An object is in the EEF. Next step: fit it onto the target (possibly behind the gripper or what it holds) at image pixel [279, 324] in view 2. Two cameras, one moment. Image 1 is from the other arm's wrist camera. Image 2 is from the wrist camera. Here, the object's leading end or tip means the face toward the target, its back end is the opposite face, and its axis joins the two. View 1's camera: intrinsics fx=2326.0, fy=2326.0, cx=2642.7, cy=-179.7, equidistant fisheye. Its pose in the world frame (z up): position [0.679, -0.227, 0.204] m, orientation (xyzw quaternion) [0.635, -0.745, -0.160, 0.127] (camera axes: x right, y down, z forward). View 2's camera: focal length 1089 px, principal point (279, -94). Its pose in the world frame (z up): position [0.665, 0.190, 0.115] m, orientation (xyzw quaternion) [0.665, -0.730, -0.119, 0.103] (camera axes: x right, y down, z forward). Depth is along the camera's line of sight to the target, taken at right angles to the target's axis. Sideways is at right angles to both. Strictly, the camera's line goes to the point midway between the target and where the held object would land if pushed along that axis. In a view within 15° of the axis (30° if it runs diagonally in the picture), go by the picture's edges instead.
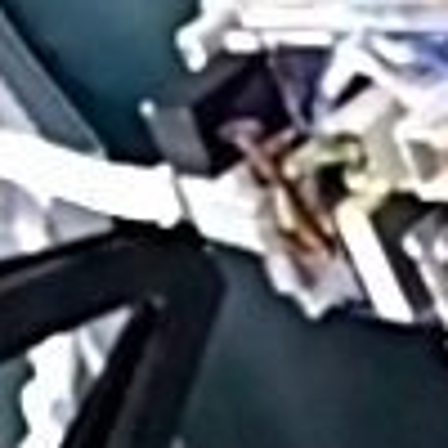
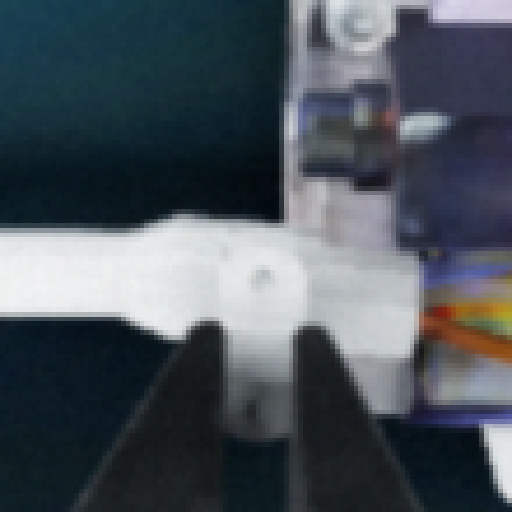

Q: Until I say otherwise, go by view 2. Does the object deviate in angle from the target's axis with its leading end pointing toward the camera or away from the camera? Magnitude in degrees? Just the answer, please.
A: 1° away
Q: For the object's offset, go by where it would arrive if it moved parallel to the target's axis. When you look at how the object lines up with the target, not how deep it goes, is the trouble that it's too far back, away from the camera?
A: No
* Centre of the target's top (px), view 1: (219, 226)
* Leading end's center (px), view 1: (190, 221)
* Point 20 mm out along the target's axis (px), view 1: (144, 288)
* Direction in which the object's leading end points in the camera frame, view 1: [0.02, -0.38, 0.92]
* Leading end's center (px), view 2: (261, 325)
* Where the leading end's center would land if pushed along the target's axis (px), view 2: (262, 293)
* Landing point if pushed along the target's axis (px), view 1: (207, 207)
